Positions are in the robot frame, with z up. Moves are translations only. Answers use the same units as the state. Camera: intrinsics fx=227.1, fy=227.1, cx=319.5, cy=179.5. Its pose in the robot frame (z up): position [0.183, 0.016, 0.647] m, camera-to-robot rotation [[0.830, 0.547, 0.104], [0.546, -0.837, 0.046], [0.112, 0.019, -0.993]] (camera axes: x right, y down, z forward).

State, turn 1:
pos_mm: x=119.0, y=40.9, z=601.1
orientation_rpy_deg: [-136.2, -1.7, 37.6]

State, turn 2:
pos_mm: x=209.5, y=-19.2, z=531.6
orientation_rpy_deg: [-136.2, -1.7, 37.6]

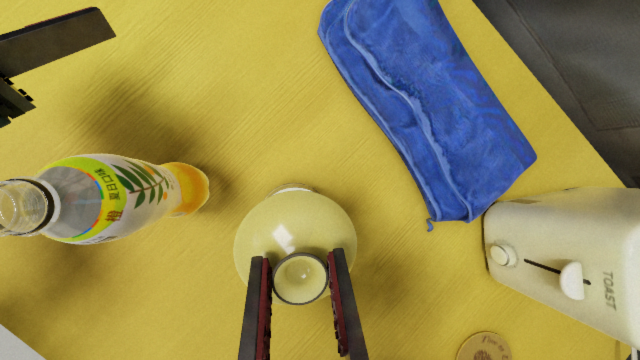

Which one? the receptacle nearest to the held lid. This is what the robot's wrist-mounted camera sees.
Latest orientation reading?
[-136.2, -1.7, 37.6]

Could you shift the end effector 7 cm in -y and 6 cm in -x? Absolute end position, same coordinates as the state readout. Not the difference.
x=149.5, y=-89.2, z=531.6

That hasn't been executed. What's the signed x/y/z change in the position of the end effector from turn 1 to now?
x=90.5, y=-60.1, z=-69.5
